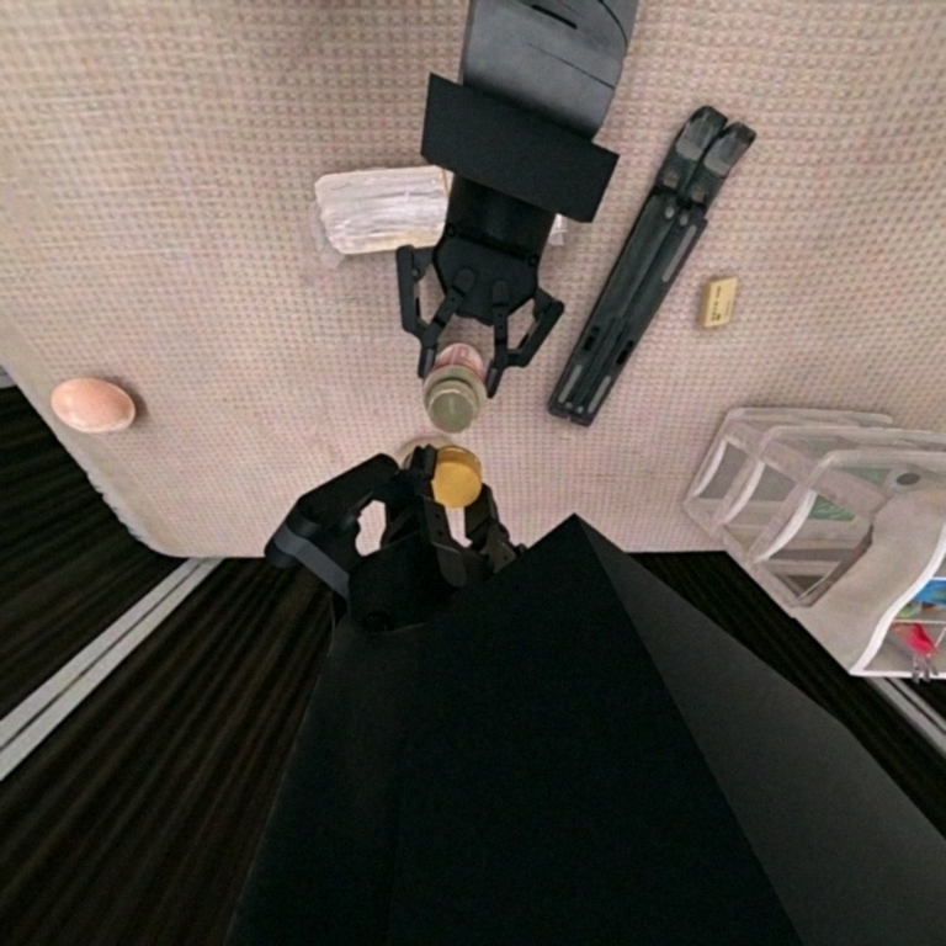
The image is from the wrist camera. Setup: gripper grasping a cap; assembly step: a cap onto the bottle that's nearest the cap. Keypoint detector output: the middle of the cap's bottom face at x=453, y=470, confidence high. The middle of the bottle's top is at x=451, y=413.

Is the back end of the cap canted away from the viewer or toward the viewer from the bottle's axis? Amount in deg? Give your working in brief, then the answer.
If it were straight, the cap would be seen about 31° from end-on
It's seen about 36° from end-on
Its back end leans 36 - 31 = 5° away from the viewer, so its leading end points toward the viewer
Answer: 5 degrees away
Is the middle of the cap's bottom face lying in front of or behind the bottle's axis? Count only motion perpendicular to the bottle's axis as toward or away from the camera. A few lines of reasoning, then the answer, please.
Leading end at x=453, y=470, bottle at x=451, y=413
Gap along the axis ≈ 28.2 mm
Pushed straight on, it lands at x=455, y=452
Its miss has a component of 37.4 px away from the viewer
Scale that way ≈ 1.25 px/mm
Offset = 37.4 / 1.25 = 29.9 mm
Answer: behind
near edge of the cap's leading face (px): x=457, y=446
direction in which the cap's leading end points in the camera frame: [0.03, -0.59, 0.80]
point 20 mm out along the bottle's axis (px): x=449, y=423
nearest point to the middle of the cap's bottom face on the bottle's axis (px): x=448, y=428
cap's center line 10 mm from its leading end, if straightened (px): x=452, y=478
